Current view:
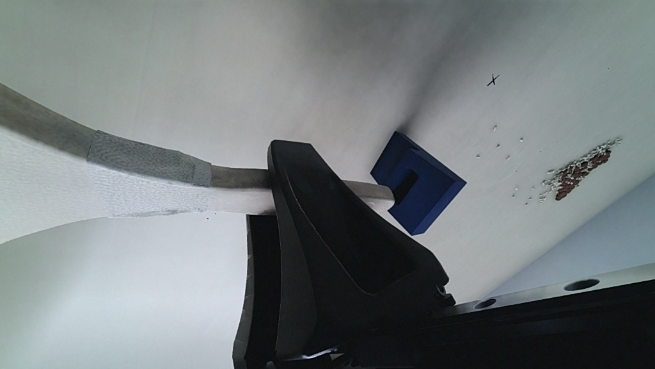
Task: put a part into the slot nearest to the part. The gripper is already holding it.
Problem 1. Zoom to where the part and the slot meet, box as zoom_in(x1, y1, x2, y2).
zoom_in(330, 110, 460, 240)
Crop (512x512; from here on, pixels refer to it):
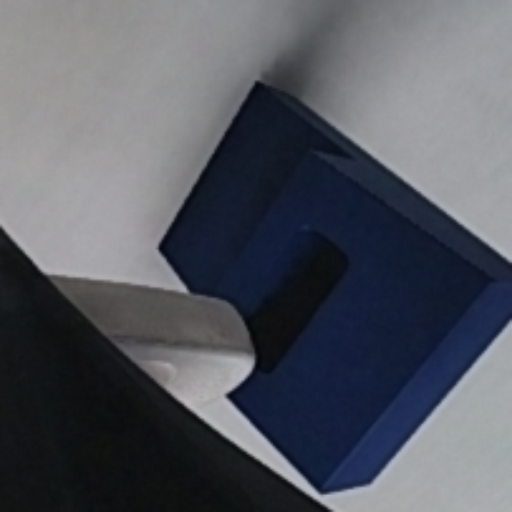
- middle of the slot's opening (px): (284, 301)
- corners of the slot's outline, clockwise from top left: (303, 220), (354, 259), (266, 380), (223, 338)
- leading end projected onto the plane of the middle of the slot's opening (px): (266, 365)
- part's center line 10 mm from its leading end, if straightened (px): (180, 368)

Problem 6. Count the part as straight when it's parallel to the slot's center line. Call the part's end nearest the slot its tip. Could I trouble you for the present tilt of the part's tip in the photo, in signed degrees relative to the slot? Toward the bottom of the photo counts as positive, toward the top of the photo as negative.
+5°

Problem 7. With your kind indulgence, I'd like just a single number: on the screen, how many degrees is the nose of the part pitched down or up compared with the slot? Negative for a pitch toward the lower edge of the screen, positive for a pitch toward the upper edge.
-5°

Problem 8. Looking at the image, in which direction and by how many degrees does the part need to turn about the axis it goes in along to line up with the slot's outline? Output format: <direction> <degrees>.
counterclockwise 20

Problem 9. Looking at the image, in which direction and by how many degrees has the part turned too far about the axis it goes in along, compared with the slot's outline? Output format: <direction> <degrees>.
clockwise 20

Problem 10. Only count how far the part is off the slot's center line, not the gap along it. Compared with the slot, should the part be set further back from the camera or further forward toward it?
Further forward

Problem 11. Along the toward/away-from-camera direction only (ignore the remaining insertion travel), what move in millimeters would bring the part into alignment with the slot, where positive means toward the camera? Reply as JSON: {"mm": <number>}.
{"mm": 3.7}
